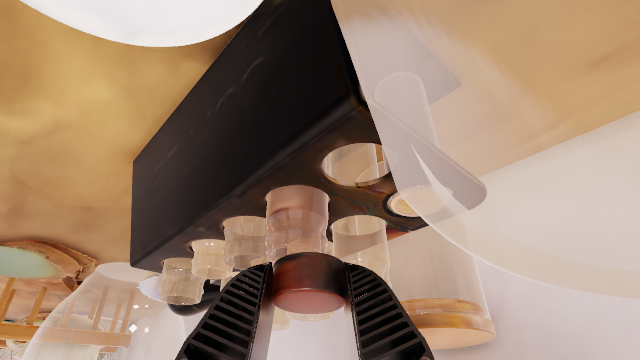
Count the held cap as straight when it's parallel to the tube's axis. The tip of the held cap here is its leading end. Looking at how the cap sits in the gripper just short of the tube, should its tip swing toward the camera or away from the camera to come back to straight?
Its tip should swing 5° toward the camera.
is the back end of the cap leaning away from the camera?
no
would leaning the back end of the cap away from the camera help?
yes
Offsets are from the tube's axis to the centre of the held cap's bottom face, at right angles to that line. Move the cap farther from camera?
Yes
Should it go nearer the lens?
No
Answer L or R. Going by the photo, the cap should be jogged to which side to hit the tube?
L
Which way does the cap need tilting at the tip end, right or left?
Left
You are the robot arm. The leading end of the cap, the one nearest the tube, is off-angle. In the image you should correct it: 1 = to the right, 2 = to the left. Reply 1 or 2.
2
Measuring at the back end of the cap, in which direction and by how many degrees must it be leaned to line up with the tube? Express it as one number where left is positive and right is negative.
-2°
